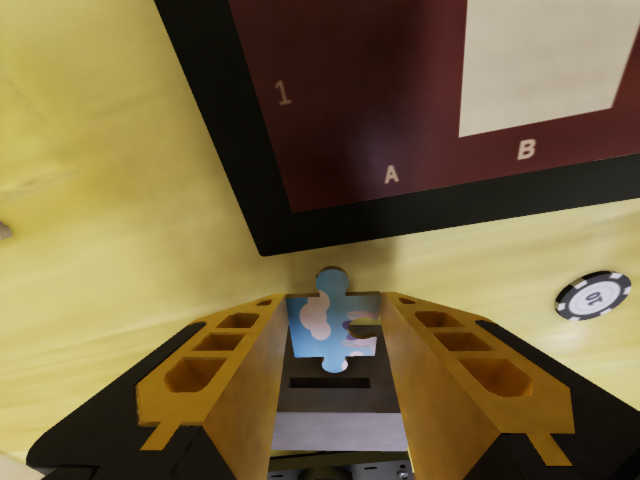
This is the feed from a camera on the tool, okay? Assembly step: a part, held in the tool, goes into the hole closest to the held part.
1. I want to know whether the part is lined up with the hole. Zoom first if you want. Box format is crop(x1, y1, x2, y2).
crop(230, 240, 430, 440)
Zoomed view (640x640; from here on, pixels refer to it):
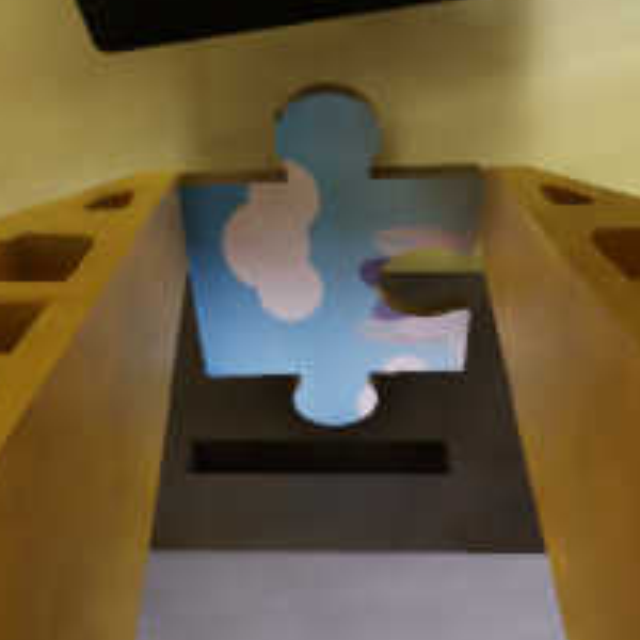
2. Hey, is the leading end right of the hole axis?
Yes
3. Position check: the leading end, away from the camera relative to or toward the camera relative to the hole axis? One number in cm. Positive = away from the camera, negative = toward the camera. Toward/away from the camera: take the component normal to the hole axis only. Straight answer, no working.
0.40
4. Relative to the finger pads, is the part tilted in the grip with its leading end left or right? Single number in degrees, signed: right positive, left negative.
1
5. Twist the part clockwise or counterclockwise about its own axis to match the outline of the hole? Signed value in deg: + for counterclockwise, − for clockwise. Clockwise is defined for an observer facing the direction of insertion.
0
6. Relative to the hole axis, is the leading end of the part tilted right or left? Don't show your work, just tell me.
Right
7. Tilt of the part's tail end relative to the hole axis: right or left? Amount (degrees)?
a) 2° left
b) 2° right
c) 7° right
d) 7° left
a
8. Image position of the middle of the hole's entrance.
(317, 456)
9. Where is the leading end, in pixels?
(335, 417)
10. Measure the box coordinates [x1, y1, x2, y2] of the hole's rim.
[186, 439, 451, 474]
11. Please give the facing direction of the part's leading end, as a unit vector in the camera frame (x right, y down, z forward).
[0.05, 0.88, 0.46]
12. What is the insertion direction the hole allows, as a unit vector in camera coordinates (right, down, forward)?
[0.01, 0.89, 0.46]
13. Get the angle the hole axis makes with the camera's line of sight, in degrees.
29
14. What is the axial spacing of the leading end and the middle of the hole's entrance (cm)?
0.50
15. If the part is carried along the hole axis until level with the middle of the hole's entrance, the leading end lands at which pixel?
(335, 434)
